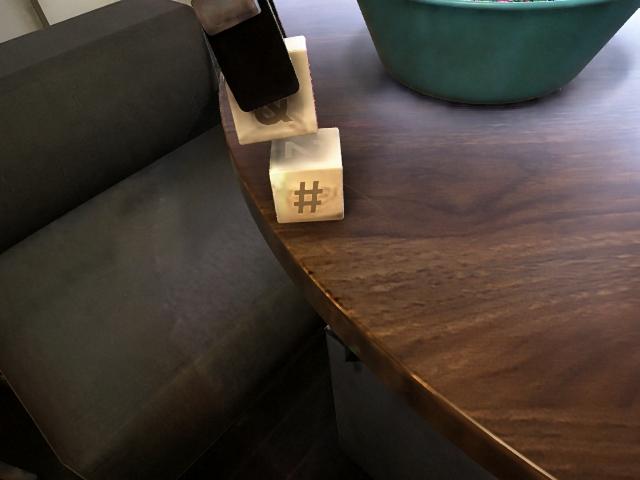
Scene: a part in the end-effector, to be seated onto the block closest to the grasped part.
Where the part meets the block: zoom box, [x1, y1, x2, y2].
[170, 50, 400, 280]
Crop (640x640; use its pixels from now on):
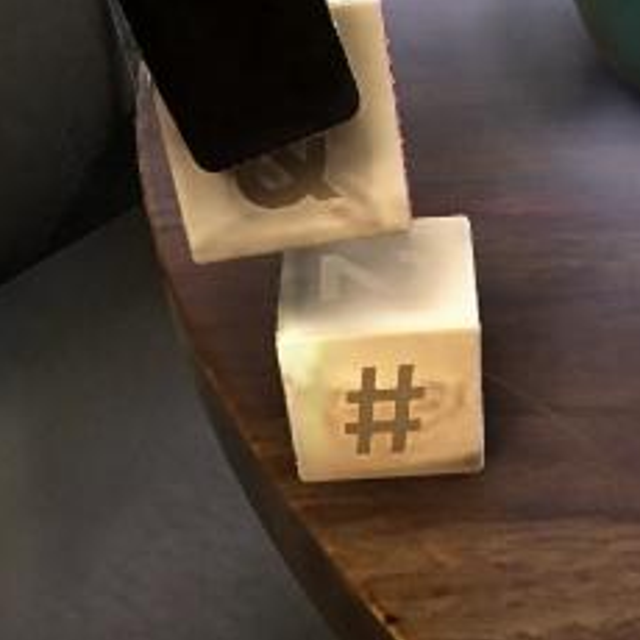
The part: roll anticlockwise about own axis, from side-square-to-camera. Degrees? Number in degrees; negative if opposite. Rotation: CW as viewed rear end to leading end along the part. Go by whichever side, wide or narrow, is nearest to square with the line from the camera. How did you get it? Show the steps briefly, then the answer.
Across its leading end, its midline runs from x=202, y=229 to x=409, y=198
Square to the camera, that would run from x=202, y=232 to x=408, y=195
So it's rolled about 5° clockwise
Final answer: -5
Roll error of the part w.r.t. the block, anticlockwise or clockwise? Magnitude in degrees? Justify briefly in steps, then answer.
Across its leading end, its midline runs from x=202, y=229 to x=409, y=198
Matched to the block, that would run from x=203, y=227 to x=409, y=199
So it's rolled about 3° anticlockwise
Final answer: Anticlockwise, 3°
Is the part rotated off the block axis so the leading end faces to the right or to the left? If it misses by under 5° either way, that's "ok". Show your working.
Leading end at x=305, y=214
10 mm back along its center line: x=292, y=143
If it were straight, that would be at x=296, y=149
The difference has a component of 3.9 px to the left
At about 7.33 px/mm, that's 3.9 / 7.33 = 0.5 mm
Its rear end leans asin(0.5 / 10) = 3° that way, so its leading end points to the right
Final answer: ok
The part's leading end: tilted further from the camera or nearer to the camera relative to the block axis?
Nearer
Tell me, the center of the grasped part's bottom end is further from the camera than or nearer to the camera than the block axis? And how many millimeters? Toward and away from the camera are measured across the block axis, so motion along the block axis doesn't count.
Nearer, 2.9 mm
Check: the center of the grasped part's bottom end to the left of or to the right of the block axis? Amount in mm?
Left, 9.2 mm
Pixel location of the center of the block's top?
x=376, y=272
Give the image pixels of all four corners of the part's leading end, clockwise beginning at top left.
x=211, y=196, x=405, y=166, x=414, y=234, x=192, y=268
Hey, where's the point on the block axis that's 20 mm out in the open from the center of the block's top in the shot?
x=364, y=152
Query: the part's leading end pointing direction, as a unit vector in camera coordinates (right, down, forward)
[0.14, 0.83, 0.54]
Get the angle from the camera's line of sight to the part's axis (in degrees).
72°
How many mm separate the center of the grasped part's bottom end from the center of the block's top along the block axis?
13.1 mm
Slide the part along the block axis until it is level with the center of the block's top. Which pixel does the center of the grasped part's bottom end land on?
x=316, y=290
